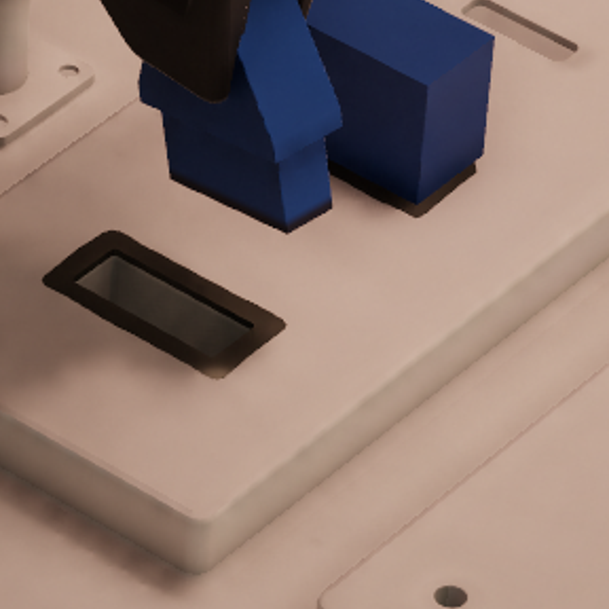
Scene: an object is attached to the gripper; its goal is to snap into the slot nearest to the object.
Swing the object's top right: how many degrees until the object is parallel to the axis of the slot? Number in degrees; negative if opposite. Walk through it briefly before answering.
Lower end at (251, 193)
10 mm back along its center line: (239, 110)
If it were straight, that would be at (256, 117)
The difference has a component of 17.1 px left
At about 9.68 px/mm, that's 17.1 / 9.68 = 1.8 mm
Its top leans asin(1.8 / 10) = 10° that way, so its lower end points right
Answer: 10

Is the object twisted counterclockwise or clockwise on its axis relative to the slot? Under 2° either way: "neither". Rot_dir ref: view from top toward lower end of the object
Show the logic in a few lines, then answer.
Across its lower end, its midline runs from (227, 206) to (274, 180)
Matched to the slot, that would run from (231, 208) to (270, 179)
So it's rolled about 9° clockwise
Answer: clockwise

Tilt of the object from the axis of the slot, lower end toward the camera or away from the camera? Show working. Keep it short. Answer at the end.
If it were straight, the object would be seen about 52° from end-on
It's seen about 60° from end-on
Its top leans 60 - 52 = 8° away from the camera, so its lower end points toward the camera
Answer: toward

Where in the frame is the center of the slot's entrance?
(162, 302)

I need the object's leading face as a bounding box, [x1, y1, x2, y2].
[169, 153, 333, 234]

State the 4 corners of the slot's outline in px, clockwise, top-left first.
(69, 279), (114, 247), (257, 325), (212, 358)

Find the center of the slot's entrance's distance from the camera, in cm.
74.0 cm

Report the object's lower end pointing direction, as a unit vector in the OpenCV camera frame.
[0.14, 0.86, 0.50]

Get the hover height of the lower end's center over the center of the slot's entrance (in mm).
15.3

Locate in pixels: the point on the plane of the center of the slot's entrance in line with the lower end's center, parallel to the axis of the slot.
(242, 307)
